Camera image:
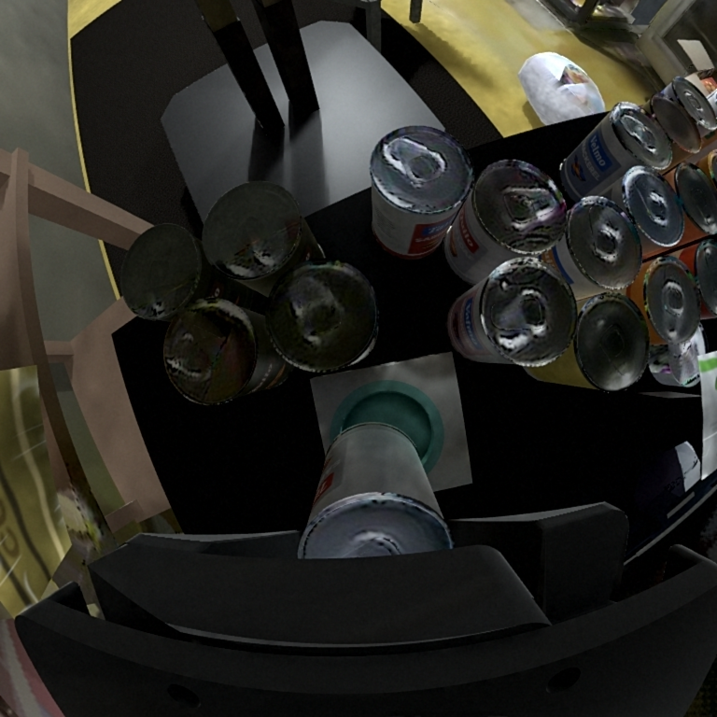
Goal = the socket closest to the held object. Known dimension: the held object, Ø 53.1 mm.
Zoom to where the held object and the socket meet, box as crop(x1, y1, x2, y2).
crop(240, 270, 540, 570)
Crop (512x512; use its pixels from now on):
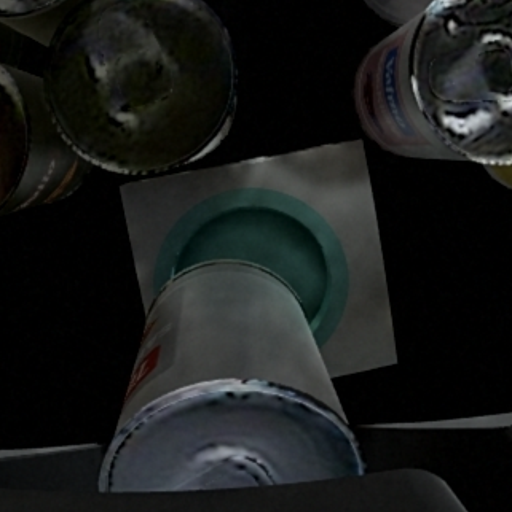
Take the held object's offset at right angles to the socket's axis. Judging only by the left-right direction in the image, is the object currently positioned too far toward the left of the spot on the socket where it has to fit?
Yes
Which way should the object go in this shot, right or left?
It should go right.
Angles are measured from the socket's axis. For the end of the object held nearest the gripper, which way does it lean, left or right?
right
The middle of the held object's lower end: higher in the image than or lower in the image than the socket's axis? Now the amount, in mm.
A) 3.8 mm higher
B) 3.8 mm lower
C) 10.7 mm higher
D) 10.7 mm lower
D
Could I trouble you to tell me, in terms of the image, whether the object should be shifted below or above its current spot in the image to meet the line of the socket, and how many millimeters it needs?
Above, 10.7 mm
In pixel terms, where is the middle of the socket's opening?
(251, 285)
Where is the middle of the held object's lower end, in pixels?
(226, 337)
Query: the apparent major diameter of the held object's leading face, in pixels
164 px
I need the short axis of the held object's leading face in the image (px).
149 px
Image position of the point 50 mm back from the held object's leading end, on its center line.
(230, 411)
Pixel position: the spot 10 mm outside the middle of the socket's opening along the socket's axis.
(252, 291)
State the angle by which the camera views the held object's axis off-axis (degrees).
22.3°
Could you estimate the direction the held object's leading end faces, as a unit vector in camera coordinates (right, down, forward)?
[0.02, -0.09, 1.00]
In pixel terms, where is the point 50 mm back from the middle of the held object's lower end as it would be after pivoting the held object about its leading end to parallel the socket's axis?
(223, 397)
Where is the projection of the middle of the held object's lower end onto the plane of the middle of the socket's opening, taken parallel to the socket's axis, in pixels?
(227, 313)
